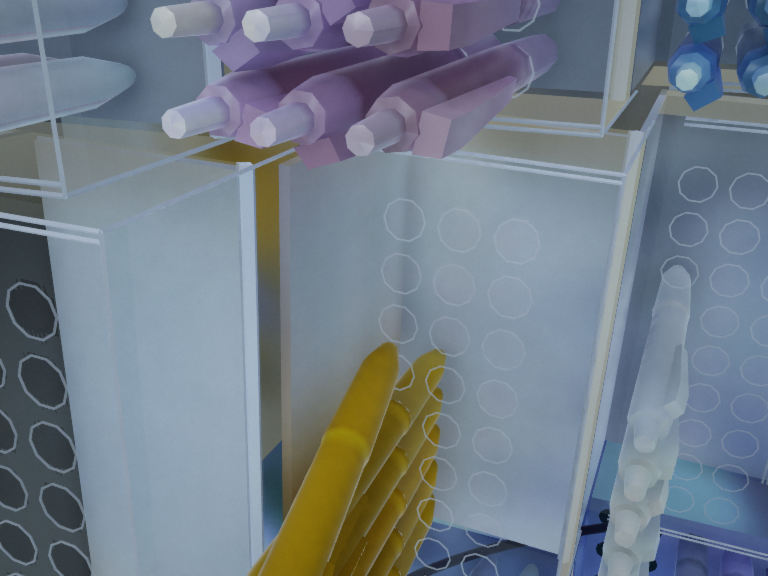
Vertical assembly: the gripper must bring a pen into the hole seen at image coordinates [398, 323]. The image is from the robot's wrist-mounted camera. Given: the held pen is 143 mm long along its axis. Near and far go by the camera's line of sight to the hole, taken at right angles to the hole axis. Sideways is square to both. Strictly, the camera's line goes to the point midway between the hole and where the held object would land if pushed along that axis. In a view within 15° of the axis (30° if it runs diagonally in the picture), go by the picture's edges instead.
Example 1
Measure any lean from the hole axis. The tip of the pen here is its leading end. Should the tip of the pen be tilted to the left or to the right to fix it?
The tip should be tilted to the right.

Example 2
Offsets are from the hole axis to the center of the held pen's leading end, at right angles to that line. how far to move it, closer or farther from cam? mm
closer, 5.7 mm
